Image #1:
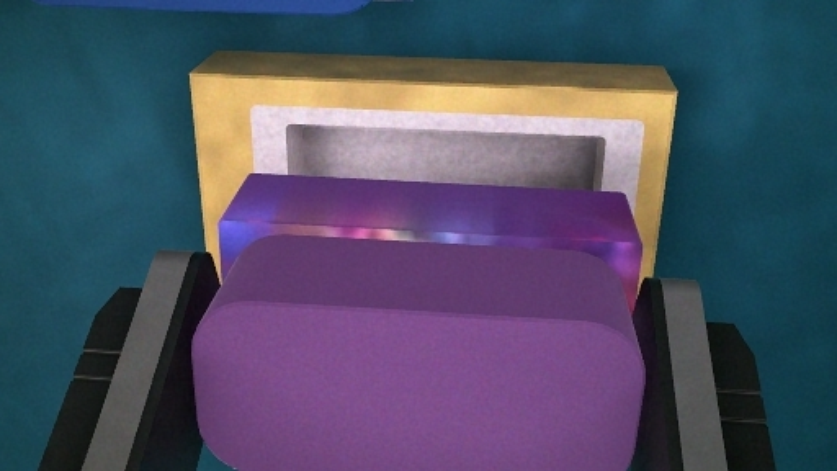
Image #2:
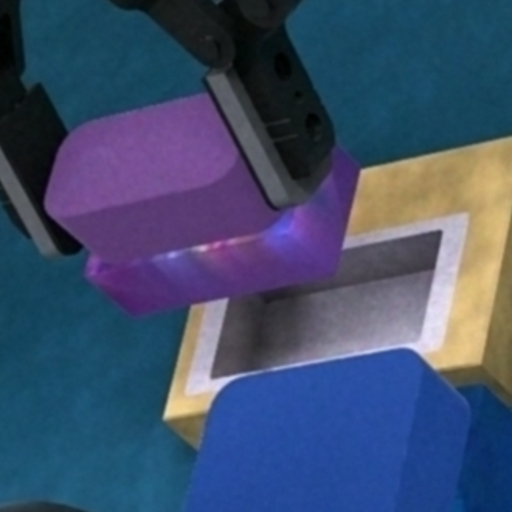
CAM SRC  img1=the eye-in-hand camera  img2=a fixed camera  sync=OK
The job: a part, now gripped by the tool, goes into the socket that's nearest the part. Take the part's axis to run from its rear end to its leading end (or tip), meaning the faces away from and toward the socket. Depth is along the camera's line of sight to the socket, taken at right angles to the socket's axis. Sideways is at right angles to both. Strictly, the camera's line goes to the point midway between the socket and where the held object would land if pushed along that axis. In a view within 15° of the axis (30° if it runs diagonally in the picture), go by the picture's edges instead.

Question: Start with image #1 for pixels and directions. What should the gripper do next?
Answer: Move the part 3 mm away from the viewer. Then slide it straight in.

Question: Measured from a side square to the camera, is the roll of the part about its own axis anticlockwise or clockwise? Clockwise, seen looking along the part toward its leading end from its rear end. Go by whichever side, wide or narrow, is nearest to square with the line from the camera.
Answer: Anticlockwise

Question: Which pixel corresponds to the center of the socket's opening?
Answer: (441, 206)

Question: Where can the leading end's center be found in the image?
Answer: (431, 268)

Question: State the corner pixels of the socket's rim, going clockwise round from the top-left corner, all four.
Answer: (285, 123), (606, 136), (591, 285), (292, 269)

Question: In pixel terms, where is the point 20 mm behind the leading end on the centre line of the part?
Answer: (423, 329)

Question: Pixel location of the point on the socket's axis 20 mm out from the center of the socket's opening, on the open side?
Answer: (434, 249)

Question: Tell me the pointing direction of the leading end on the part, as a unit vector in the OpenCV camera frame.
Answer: [0.07, -0.42, 0.91]

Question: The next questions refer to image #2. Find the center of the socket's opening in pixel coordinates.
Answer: (324, 305)

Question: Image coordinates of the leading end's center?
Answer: (244, 242)

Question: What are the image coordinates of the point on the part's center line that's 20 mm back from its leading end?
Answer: (194, 197)

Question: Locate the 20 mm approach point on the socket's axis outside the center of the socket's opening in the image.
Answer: (279, 261)

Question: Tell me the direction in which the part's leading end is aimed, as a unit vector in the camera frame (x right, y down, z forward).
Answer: [0.57, 0.49, 0.66]

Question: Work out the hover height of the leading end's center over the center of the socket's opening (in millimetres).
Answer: 33

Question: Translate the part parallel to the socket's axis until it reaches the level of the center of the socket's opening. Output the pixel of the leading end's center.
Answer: (320, 315)

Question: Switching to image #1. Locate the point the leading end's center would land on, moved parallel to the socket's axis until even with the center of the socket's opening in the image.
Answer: (444, 193)
